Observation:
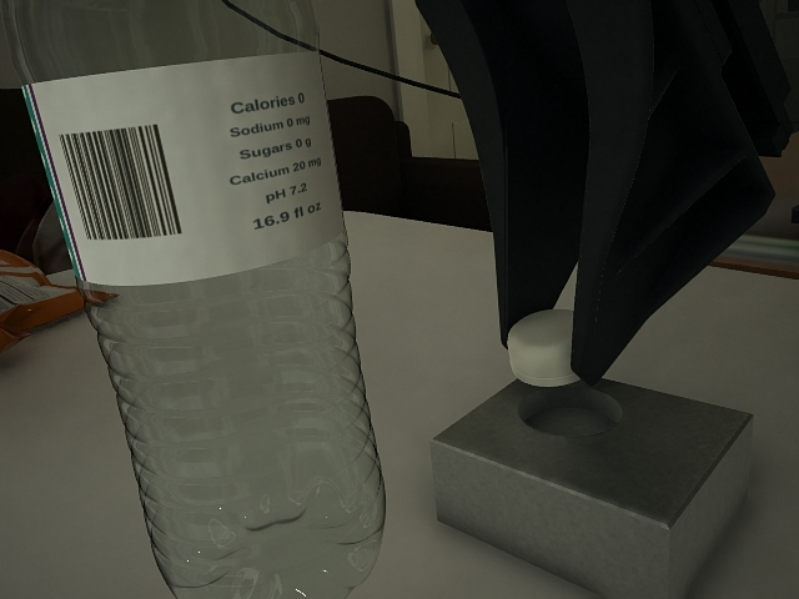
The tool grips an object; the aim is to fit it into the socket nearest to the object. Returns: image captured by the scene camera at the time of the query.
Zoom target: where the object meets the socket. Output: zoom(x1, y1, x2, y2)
zoom(500, 300, 740, 540)
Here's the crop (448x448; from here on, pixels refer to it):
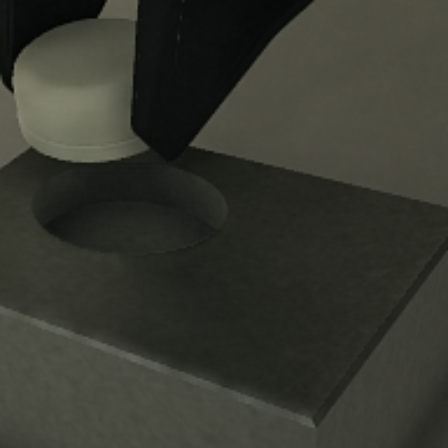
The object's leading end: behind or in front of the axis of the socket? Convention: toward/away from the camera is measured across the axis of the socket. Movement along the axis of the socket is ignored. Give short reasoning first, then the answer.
Leading end at [101, 114], socket at [127, 204]
Gap along the axis ≈ 6.9 mm
Pushed straight in, it lands at [102, 149]
Its miss has a component of 55.0 px away from the viewer
Scale that way ≈ 2.75 px/mm
Offset = 55.0 / 2.75 = 20.0 mm
So: behind
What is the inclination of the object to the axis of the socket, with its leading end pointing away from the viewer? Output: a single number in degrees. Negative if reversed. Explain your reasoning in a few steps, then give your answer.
If it were straight, the object would be seen about 65° from end-on
It's seen about 57° from end-on
Its rear end leans 65 - 57 = 8° toward the viewer, so its leading end points away from the viewer
So: +8
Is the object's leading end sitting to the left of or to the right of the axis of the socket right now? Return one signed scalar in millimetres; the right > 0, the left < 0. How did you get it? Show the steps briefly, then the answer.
Leading end at [101, 114], socket at [127, 204]
Gap along the axis ≈ 6.9 mm
Pushed straight in, it lands at [102, 149]
Its miss has a component of 23.6 px to the left
Scale that way ≈ 6.06 px/mm
Offset = 23.6 / 6.06 = 3.9 mm
So: -3.9
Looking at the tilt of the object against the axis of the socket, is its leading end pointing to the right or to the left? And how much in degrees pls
7 degrees right
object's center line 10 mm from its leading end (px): [92, 66]
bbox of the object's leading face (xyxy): [20, 70, 185, 162]
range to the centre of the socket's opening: 21.5 cm
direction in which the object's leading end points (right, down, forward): [0.25, 0.87, 0.43]
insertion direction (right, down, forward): [0.10, 0.94, 0.33]
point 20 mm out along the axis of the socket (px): [125, 92]
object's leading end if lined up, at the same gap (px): [126, 166]
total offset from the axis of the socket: 20.4 mm
